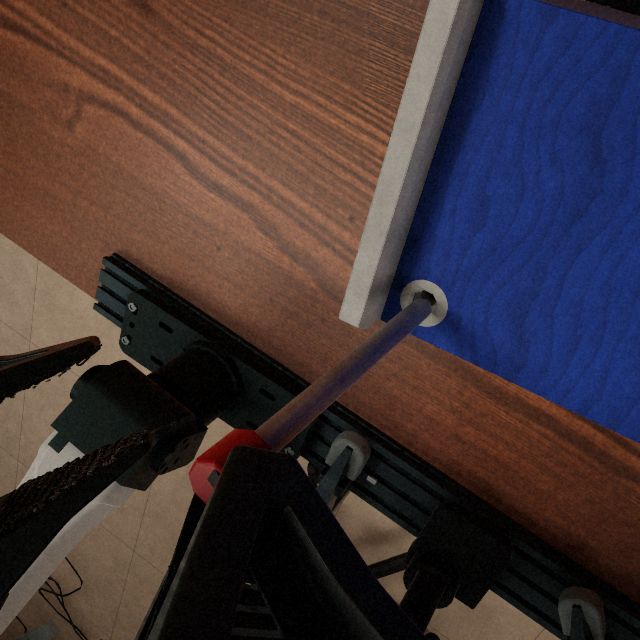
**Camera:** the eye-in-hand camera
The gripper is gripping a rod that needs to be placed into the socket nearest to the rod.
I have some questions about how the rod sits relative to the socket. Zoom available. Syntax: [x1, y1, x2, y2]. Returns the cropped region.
[380, 260, 480, 360]
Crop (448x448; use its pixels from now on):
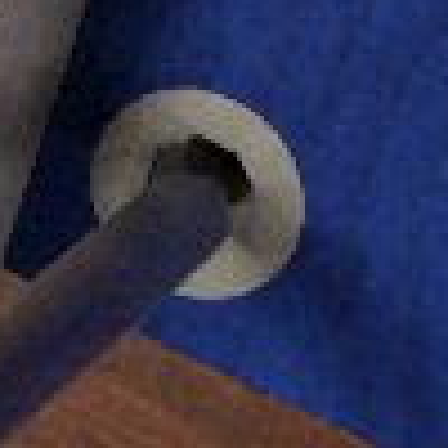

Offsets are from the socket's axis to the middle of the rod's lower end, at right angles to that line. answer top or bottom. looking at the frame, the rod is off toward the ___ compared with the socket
top

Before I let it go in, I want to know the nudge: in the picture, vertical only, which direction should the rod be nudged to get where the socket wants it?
Down

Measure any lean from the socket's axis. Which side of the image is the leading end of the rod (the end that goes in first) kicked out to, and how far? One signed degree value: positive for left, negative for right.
-2°

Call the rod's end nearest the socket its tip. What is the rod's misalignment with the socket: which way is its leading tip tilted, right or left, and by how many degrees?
Right, 2 degrees

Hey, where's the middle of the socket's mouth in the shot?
(195, 194)

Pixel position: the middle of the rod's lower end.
(209, 196)

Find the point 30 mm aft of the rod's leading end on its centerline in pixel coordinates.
(53, 330)

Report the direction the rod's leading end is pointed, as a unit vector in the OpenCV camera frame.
[0.50, -0.34, 0.80]

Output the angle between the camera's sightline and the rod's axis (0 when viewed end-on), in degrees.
29°

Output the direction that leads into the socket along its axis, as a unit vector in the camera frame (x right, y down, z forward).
[0.47, -0.36, 0.81]

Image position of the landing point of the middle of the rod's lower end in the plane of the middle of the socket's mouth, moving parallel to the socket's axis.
(222, 184)
